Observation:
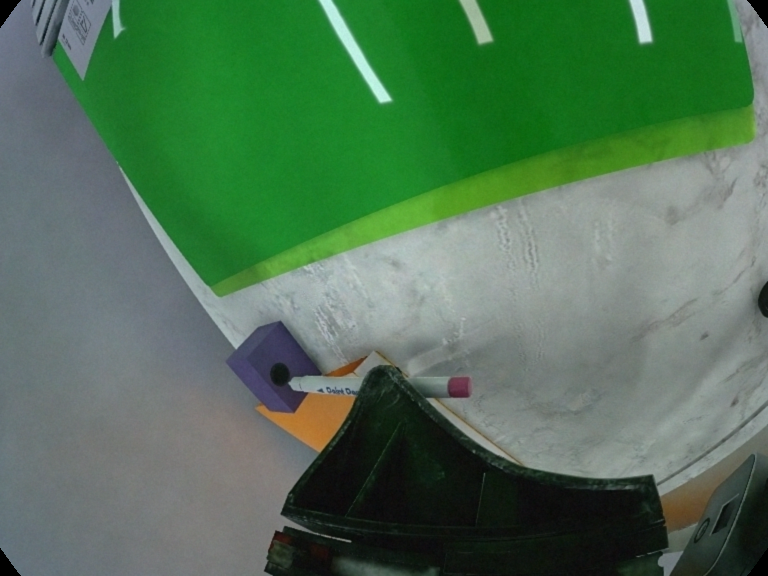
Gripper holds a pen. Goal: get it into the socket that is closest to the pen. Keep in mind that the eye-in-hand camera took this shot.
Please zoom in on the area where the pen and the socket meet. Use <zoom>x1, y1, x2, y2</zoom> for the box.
<zoom>220, 330, 330, 440</zoom>
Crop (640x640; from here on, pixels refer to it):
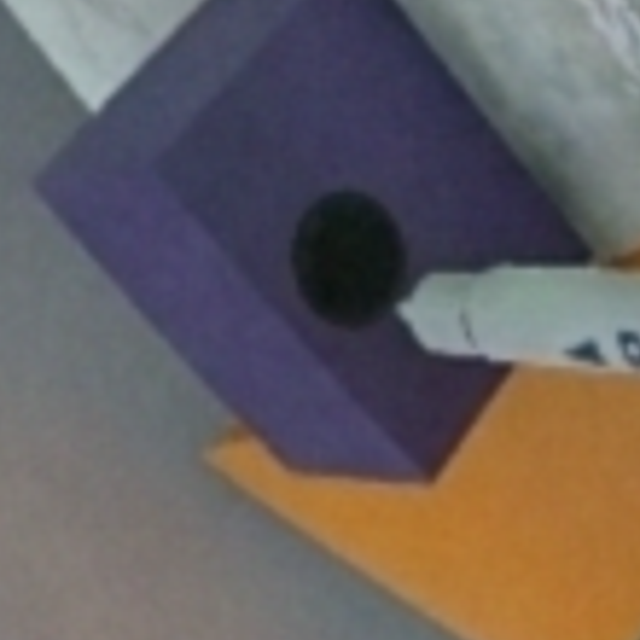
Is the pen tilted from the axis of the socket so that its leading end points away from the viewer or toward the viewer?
toward
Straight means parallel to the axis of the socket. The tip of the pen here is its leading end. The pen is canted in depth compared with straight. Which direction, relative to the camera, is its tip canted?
Toward the camera
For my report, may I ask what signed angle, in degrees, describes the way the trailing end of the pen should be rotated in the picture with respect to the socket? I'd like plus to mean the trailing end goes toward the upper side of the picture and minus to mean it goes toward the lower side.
+4°
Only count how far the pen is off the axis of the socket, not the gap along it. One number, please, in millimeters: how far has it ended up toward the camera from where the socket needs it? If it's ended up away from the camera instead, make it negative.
+6.5 mm
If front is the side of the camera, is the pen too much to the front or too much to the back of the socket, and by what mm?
Too much to the front, 6.5 mm.
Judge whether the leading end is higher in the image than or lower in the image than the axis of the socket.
lower
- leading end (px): (403, 309)
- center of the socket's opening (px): (350, 259)
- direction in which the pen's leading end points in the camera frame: [-0.85, 0.14, 0.51]
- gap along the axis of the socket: 18.8 mm
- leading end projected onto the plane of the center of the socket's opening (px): (305, 311)
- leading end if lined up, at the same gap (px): (449, 253)
